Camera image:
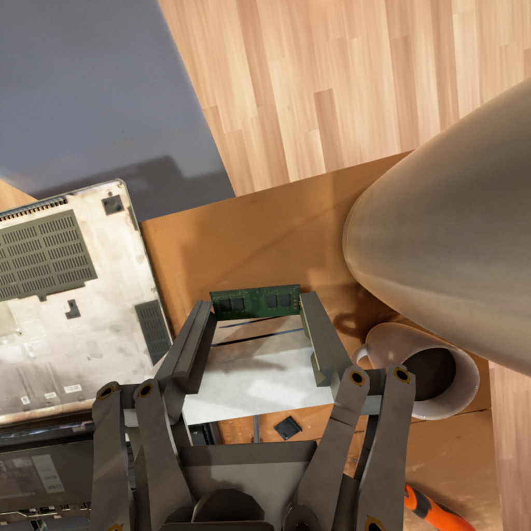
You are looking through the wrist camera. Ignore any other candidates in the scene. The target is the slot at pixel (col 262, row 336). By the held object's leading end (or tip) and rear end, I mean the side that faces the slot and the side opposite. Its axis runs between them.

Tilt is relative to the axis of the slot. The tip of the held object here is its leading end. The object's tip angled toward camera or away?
away
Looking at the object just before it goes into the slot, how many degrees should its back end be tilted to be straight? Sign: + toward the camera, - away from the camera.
-16°
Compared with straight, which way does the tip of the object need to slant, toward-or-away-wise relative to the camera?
Toward the camera
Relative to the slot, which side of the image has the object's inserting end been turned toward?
Left
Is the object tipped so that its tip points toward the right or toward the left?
Its tip points toward the left.
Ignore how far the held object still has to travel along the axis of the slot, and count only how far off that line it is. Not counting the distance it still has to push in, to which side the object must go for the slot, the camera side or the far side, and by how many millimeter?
To the camera side, 12 mm.
